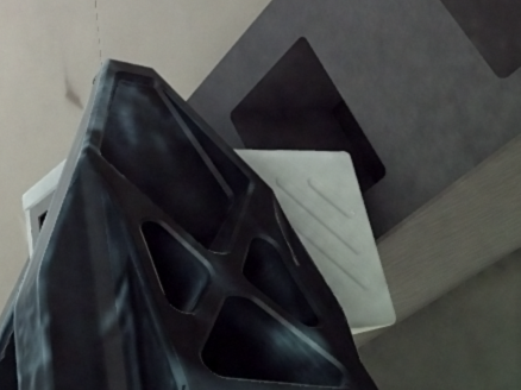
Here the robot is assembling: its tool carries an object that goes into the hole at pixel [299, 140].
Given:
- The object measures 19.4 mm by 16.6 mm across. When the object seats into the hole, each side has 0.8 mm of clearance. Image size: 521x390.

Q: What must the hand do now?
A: Swing the object's tail end 5 degrees toward the bottom of the picture and 6 degrees nearer to the camera, pivoting on its leading end. Roll it 13 degrees anticlockwise, as seen from its tail end. Shift the object 13.6 mm toward the top of the picture and 5.3 mm further from the camera. Then slide it straight in.
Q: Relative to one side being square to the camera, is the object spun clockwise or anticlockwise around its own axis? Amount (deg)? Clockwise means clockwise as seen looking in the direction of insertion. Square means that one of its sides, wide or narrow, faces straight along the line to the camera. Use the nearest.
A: anticlockwise, 12 degrees
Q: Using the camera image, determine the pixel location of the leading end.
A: (327, 250)
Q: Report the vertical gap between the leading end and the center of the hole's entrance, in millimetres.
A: 4.0 mm
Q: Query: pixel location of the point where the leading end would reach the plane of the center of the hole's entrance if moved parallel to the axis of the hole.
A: (350, 247)
